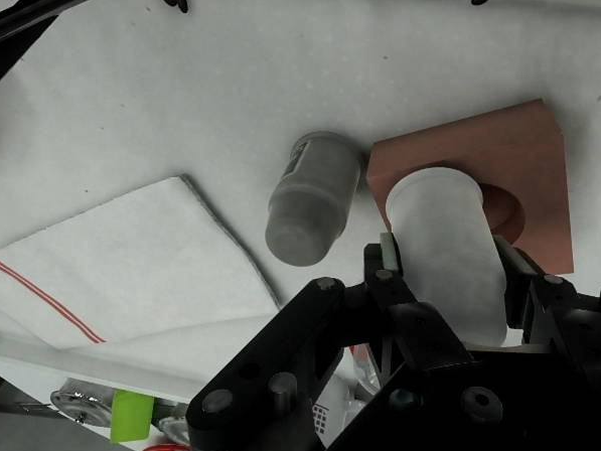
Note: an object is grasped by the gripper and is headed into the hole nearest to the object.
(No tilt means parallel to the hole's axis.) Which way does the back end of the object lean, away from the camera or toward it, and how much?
Away from the camera, 3 degrees.

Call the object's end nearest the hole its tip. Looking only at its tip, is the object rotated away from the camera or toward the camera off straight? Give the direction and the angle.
Toward the camera, 3°

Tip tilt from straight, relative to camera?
3° toward the camera.

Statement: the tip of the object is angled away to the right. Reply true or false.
false

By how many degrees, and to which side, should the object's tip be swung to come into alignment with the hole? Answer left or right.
6 degrees, right

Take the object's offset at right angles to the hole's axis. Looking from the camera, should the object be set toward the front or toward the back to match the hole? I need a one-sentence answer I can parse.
It should be set toward the back.

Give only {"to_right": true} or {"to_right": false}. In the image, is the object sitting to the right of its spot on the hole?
{"to_right": false}

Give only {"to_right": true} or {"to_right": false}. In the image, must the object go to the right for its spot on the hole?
{"to_right": true}
